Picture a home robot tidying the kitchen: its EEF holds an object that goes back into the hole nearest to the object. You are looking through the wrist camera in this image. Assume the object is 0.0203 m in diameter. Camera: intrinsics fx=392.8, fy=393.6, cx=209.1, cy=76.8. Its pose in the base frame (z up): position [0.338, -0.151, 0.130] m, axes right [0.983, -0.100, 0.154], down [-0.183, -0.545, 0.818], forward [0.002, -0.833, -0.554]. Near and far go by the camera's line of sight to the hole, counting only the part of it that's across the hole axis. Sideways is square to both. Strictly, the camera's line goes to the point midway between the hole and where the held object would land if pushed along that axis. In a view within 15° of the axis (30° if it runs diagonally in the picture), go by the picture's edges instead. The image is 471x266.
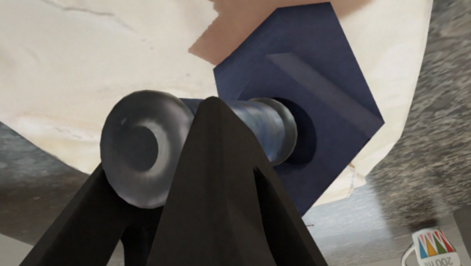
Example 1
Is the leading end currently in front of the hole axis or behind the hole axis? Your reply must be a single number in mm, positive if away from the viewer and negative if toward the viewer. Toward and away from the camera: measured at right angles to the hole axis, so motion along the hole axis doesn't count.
1
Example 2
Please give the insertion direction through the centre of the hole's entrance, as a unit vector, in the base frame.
[0.55, -0.70, -0.45]
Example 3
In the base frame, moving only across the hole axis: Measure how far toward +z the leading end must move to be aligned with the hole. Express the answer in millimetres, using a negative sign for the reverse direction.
3
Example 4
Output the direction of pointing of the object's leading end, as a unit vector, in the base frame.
[0.47, -0.81, -0.35]
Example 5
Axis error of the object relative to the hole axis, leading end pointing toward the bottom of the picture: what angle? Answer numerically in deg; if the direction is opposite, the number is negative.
6
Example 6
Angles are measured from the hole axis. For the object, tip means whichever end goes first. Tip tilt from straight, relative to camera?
7° away from the camera.
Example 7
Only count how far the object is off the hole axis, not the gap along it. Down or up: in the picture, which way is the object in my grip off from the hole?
up
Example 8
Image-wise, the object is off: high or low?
High
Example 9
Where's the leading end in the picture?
[265, 132]
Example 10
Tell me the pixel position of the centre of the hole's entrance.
[278, 136]
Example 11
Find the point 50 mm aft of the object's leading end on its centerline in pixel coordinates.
[167, 145]
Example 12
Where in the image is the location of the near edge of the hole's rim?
[311, 119]
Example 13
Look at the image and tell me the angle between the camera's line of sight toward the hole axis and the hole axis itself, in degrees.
27°
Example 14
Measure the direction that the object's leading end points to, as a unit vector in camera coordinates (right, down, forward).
[0.49, 0.07, 0.87]
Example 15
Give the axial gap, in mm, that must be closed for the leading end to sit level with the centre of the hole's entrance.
5 mm
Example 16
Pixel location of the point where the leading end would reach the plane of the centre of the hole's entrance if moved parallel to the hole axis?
[271, 128]
